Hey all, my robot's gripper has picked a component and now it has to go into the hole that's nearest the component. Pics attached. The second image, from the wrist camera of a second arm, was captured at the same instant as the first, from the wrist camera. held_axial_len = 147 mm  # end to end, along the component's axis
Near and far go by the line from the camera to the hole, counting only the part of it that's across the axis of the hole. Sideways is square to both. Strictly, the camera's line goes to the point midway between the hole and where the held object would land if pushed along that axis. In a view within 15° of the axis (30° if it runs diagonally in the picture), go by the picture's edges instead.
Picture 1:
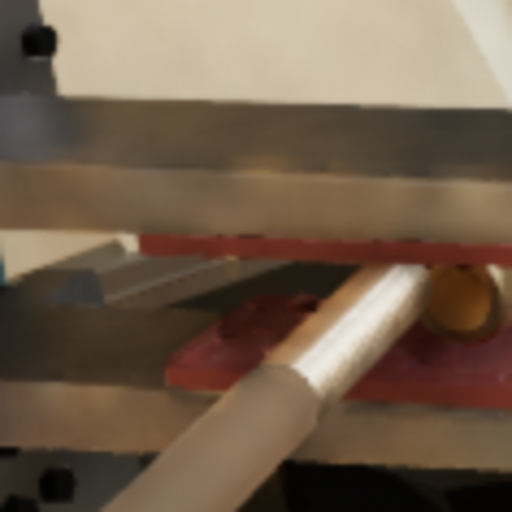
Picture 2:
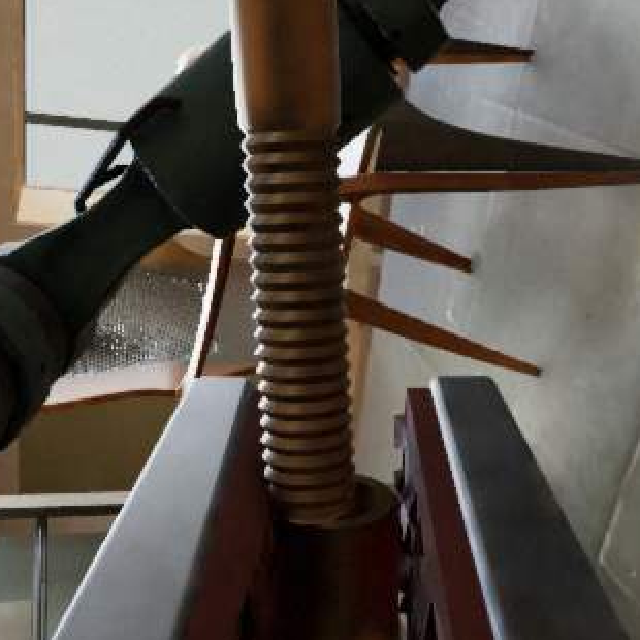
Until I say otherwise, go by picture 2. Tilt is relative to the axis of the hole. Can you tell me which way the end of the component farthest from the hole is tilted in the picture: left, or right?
Left
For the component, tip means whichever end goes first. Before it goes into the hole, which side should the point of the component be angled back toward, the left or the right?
It should be angled back toward the left.
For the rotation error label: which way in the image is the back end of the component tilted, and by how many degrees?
Left, 2°
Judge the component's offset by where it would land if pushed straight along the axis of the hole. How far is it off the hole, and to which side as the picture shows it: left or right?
1.7 mm to the left
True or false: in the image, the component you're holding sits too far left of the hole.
True
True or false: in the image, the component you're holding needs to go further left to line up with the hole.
False
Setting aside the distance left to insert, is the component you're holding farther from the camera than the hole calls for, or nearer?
Nearer
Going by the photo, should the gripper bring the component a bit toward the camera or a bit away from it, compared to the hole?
A bit away from the camera, 4.4 mm.
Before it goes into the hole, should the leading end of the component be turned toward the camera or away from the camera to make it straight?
away
